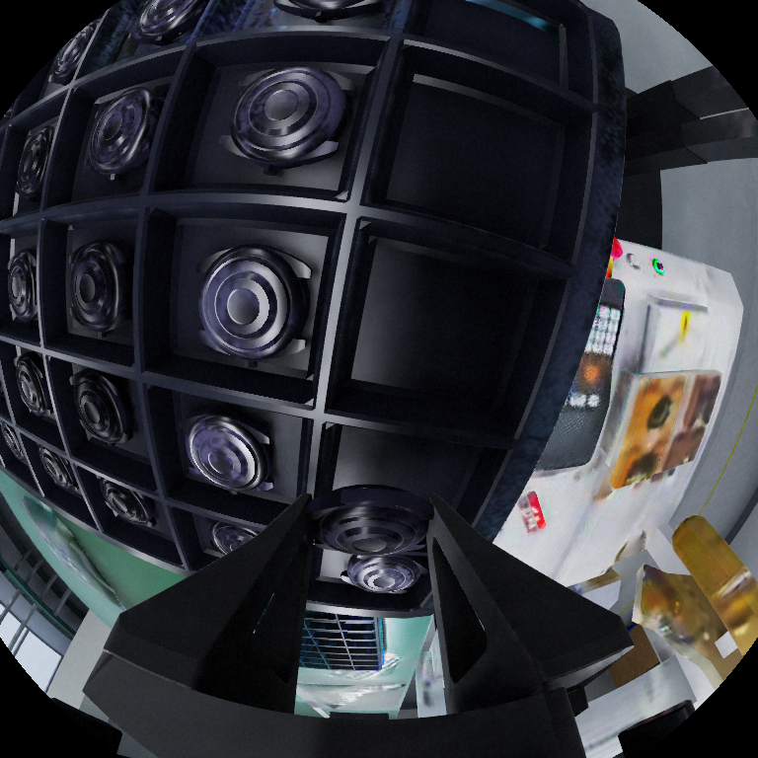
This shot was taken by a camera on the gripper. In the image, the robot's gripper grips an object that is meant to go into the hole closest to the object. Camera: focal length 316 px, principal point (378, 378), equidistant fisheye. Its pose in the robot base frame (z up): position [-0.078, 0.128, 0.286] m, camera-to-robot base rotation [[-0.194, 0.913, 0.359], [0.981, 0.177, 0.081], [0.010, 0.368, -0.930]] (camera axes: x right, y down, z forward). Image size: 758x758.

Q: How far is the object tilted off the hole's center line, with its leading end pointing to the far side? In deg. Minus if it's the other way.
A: -15

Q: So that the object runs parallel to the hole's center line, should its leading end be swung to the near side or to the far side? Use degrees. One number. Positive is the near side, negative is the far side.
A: -15

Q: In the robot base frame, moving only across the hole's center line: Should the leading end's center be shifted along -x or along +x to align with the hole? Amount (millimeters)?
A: +x, 1.6 mm

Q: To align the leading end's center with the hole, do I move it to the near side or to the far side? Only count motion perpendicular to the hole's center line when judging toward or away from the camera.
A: Far side

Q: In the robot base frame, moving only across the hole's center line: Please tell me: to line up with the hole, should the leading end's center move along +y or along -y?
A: +y

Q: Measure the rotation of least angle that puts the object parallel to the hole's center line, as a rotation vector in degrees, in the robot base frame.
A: [3, -14, 0]

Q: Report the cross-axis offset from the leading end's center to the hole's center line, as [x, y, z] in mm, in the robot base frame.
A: [1.6, 13.3, 0.0]

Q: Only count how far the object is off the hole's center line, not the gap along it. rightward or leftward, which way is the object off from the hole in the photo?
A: leftward

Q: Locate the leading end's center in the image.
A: (370, 513)

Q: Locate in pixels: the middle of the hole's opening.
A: (403, 502)

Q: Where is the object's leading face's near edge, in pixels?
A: (365, 481)

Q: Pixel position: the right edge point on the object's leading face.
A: (426, 510)

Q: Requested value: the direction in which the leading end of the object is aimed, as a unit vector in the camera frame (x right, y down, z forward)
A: [-0.01, -0.59, 0.80]

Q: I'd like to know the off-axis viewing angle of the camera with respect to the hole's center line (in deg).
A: 44°
